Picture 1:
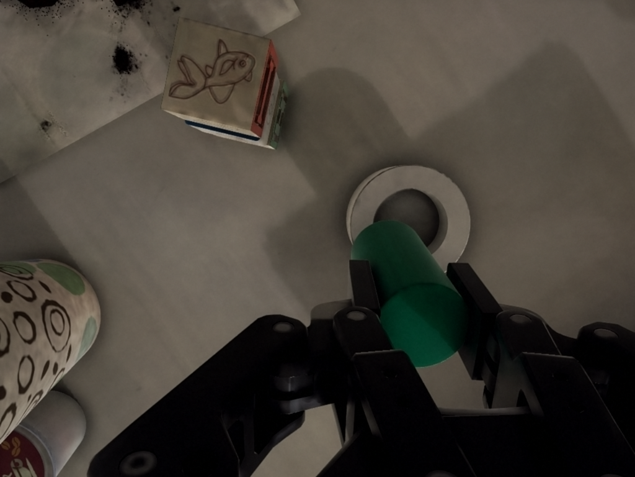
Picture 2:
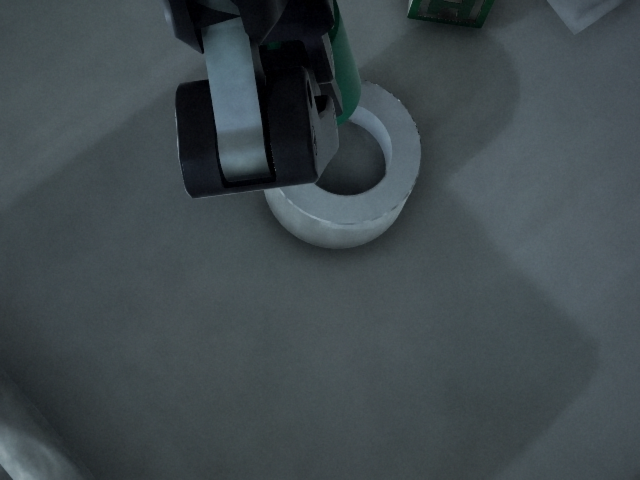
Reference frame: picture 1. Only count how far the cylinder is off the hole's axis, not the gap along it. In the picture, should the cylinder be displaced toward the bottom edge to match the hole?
No
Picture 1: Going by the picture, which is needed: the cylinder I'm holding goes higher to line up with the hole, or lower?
higher
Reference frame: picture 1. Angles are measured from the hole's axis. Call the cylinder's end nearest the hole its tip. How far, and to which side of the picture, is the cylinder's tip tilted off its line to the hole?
2.0° to the left
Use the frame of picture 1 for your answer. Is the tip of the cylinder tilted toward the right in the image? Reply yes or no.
no
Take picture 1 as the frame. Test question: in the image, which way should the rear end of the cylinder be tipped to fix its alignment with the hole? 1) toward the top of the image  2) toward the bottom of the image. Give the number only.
1
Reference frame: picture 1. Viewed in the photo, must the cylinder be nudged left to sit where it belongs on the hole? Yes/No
No
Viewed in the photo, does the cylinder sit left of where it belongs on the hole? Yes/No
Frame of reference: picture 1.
Yes
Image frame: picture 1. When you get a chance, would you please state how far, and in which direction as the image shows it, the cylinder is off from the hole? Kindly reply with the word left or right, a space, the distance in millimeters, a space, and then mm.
left 13 mm
